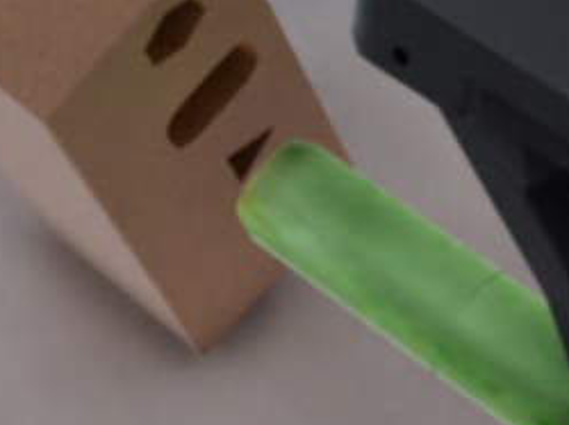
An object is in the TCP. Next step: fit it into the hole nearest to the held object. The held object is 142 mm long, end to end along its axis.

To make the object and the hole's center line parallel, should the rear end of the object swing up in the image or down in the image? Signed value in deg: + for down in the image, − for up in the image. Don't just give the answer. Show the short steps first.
Leading end at x=264, y=177
50 mm back along its center line: x=541, y=374
If it were straight, that would be at x=531, y=392
The difference has a component of 20.1 px up in the image
At about 7.39 px/mm, that's 20.1 / 7.39 = 2.7 mm
Its rear end leans asin(2.7 / 50) = 3° that way, so its leading end points down in the image
Answer: +3

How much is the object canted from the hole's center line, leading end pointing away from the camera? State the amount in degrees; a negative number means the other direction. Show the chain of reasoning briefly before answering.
Leading end at x=264, y=177
50 mm back along its center line: x=541, y=374
If it were straight, that would be at x=531, y=392
The difference has a component of 2.4 px closer to the camera
At about 2.22 px/mm, that's 2.4 / 2.22 = 1.1 mm
Its rear end leans asin(1.1 / 50) = 1° that way, so its leading end points farther from the camera
Answer: +1

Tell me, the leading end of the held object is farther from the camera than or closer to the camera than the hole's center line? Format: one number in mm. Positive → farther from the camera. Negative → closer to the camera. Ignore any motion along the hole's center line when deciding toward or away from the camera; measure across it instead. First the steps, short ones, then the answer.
Leading end at x=264, y=177, hole at x=212, y=95
Gap along the axis ≈ 15.5 mm
Pushed straight in, it lands at x=184, y=113
Its miss has a component of 11.2 px closer to the camera
Scale that way ≈ 2.76 px/mm
Offset = 11.2 / 2.76 = 4.1 mm
Answer: -4.1
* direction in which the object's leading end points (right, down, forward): [-0.75, -0.53, 0.40]
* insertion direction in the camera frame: [-0.72, -0.58, 0.38]
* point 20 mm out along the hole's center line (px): x=315, y=177
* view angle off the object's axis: 67°
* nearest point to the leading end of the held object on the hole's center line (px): x=292, y=158
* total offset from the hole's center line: 6.1 mm
